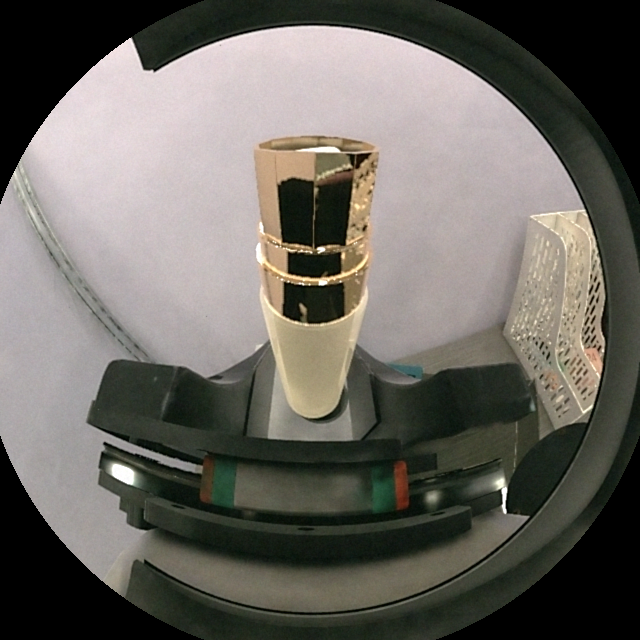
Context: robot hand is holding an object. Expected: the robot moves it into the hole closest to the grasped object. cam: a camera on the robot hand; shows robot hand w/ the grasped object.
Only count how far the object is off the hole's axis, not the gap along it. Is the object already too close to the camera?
Yes
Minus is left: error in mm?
-6.3 mm
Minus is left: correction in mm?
6.3 mm
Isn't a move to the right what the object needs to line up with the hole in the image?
Yes
